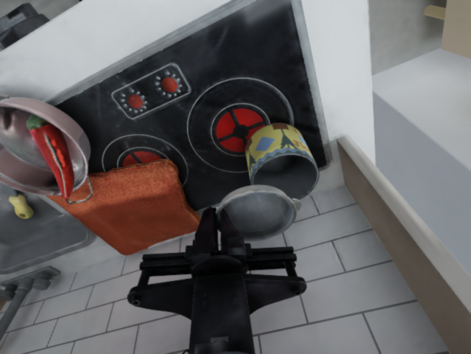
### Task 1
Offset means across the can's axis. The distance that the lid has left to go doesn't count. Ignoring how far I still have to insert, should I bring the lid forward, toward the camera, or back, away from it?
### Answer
I should bring it back.

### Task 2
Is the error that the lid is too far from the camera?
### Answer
No

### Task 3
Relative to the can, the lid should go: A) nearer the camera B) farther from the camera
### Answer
B

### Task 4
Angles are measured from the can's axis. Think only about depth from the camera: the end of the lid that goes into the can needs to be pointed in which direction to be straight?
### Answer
Away from the camera

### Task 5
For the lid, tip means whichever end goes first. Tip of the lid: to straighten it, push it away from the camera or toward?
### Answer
Away

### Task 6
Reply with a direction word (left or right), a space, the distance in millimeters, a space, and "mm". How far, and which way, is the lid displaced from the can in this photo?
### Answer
left 31.4 mm

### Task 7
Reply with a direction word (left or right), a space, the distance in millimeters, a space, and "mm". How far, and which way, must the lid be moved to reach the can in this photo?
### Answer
right 31.4 mm
